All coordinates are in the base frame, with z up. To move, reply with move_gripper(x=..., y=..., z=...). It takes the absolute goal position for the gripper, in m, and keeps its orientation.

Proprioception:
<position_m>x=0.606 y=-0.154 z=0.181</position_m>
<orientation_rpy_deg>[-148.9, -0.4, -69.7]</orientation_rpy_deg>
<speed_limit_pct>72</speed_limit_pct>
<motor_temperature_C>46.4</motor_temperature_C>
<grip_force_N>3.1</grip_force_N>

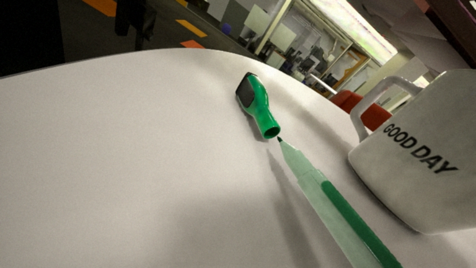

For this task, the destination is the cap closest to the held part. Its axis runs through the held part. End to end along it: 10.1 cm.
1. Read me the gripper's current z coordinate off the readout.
0.181
